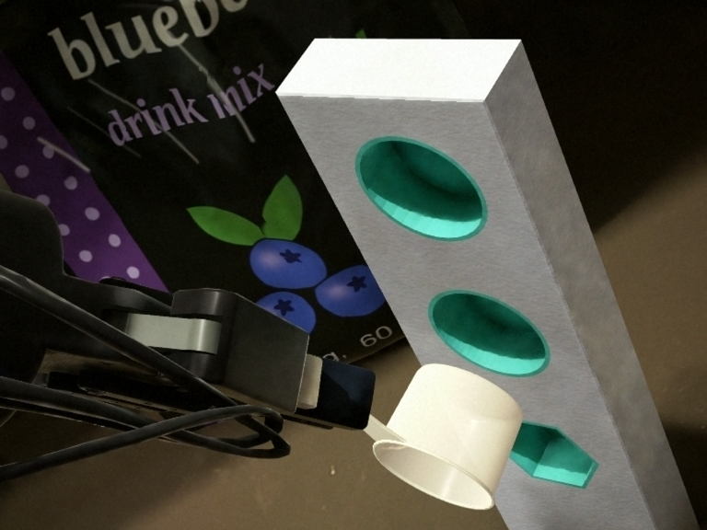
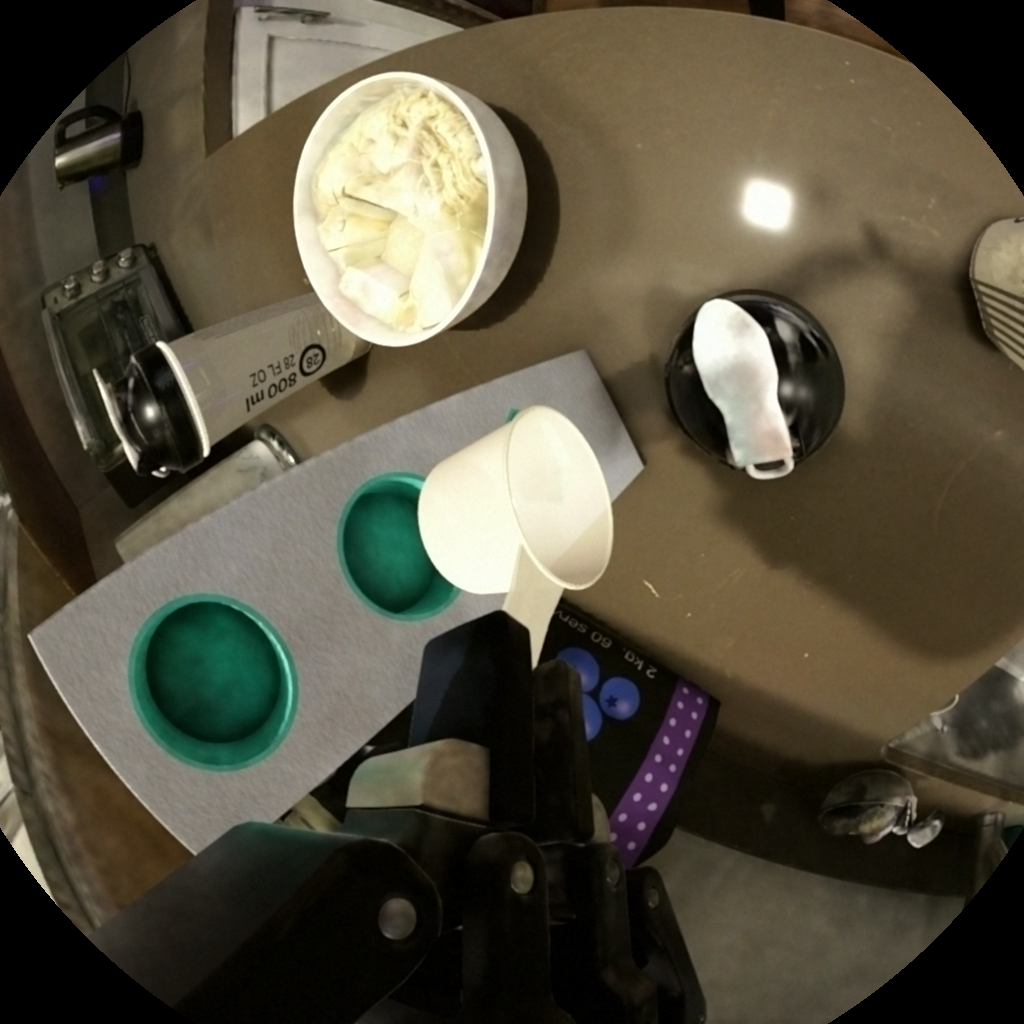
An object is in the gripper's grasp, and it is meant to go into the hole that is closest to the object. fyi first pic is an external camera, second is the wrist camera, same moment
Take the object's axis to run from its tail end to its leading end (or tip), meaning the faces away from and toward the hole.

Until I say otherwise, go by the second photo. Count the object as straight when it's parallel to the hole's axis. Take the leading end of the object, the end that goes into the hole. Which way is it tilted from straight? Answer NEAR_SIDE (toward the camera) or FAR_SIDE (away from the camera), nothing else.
NEAR_SIDE
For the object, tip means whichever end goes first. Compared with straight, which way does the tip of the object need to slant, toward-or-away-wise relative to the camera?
Away from the camera
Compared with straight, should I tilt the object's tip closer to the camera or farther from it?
Farther from the camera.
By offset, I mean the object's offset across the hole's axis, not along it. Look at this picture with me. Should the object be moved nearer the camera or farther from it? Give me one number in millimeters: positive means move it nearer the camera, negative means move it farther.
+13 mm
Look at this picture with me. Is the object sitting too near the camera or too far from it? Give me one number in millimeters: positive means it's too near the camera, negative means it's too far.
-13 mm
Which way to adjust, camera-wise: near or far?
Near.
